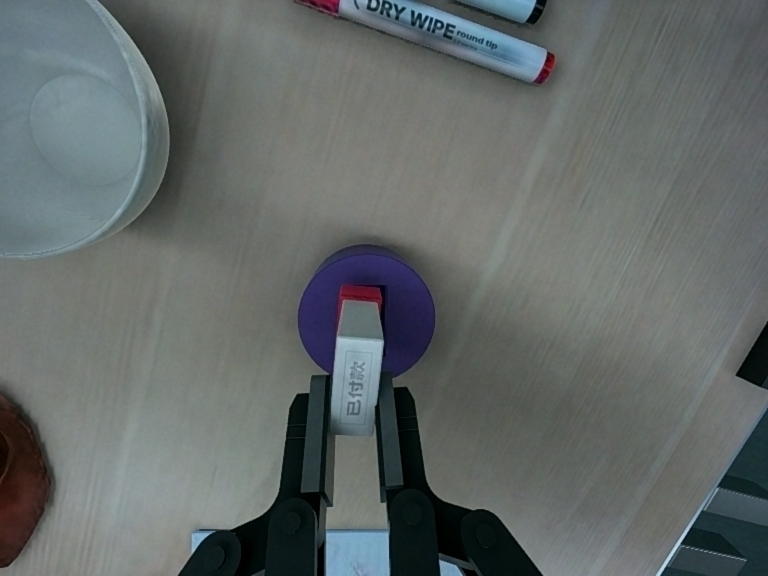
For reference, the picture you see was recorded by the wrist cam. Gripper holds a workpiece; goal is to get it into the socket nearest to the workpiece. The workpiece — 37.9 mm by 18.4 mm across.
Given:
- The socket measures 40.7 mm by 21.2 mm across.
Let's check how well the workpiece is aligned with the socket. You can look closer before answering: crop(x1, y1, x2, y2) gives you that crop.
crop(210, 220, 450, 460)
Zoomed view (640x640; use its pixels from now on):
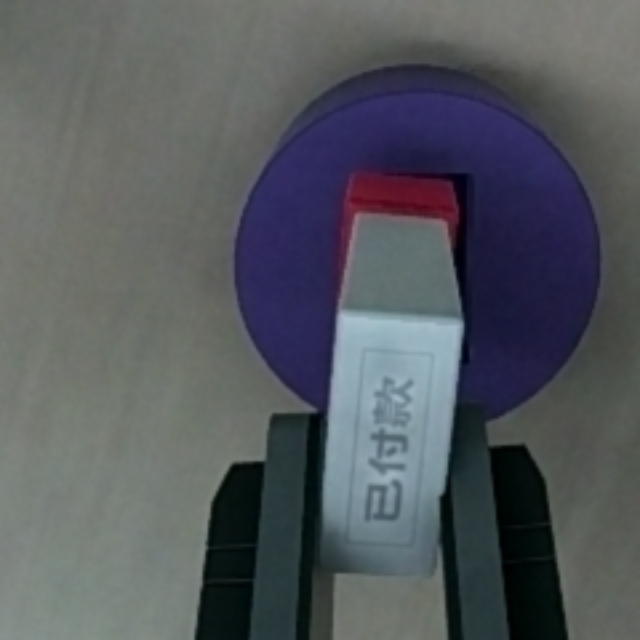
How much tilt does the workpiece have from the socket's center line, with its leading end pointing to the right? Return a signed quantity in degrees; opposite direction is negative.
0.6
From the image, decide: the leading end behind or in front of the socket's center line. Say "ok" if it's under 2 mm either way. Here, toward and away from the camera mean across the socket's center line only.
In front
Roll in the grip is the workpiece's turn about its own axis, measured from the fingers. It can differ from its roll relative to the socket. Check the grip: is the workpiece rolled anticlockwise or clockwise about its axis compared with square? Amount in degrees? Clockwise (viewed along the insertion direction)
Clockwise, 8.4°
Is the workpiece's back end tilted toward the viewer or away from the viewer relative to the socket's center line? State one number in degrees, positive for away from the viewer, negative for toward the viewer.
-1.5
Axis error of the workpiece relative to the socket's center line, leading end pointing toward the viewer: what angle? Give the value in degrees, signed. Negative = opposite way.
-1.5
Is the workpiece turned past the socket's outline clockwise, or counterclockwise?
clockwise
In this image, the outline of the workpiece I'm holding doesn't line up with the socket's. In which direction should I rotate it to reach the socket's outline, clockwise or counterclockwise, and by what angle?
Counterclockwise, 5.6°.
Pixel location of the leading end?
(392, 274)
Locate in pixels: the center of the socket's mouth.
(420, 272)
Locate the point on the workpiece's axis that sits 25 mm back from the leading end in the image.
(391, 323)
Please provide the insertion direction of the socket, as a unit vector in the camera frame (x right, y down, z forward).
[-0.08, -0.25, 0.97]
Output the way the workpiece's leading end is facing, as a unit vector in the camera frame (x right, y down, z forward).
[-0.06, -0.22, 0.97]
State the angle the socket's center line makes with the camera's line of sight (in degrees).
19.7°
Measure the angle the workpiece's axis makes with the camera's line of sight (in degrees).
18.3°
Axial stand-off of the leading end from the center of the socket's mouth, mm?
13.9 mm
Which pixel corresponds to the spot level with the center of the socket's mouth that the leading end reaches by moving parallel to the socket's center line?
(392, 250)
